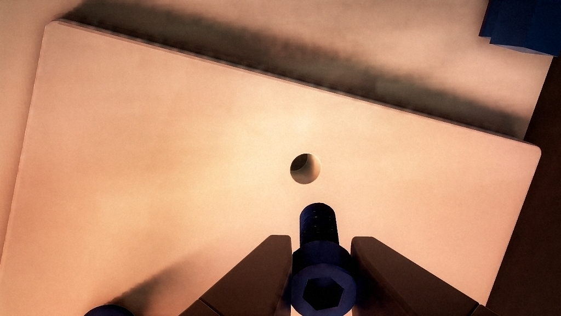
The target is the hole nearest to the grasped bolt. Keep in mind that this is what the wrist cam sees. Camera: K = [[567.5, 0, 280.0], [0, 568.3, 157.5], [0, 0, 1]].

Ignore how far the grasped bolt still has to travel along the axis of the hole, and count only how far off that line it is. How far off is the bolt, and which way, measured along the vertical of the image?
1 mm toward the bottom

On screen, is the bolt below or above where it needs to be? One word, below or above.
below
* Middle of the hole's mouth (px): (305, 168)
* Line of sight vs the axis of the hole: 22 degrees

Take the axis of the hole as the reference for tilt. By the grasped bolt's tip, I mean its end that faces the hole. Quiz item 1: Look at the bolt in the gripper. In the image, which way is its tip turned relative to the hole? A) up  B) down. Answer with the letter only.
A

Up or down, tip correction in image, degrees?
Down 7°
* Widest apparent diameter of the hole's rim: 31 px
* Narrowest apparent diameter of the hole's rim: 29 px
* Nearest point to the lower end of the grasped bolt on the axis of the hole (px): (349, 212)
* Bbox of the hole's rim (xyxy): [290, 153, 320, 183]

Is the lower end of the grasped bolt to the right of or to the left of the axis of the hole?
Left

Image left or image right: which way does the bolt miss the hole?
Image left
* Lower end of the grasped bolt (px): (317, 217)
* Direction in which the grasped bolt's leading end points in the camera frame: [0.03, -0.38, 0.92]
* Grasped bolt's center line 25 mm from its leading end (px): (322, 282)
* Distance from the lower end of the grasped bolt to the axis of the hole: 8 mm
